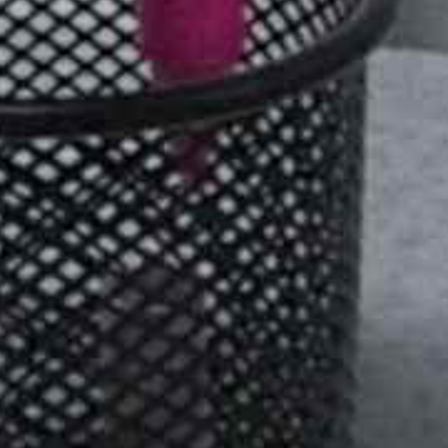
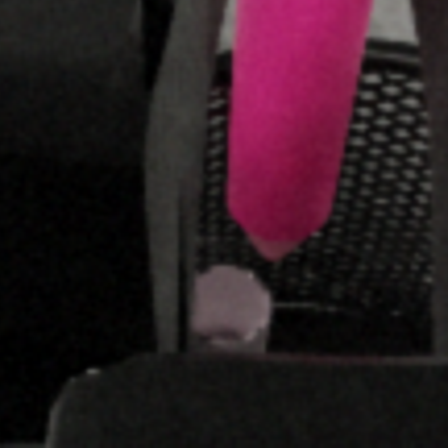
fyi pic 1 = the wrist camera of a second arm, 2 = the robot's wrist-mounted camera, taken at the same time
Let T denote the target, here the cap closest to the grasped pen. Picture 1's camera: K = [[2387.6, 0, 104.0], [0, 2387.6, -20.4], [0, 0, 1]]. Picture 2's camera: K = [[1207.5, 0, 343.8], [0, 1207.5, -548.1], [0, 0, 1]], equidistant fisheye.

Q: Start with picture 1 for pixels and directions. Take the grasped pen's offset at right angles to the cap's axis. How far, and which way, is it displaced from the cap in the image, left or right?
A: 7 mm right
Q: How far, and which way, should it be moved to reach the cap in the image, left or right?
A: 7 mm left
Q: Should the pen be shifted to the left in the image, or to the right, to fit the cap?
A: It should be shifted to the left.
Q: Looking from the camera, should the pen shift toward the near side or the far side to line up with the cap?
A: Far side
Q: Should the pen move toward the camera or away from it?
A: away
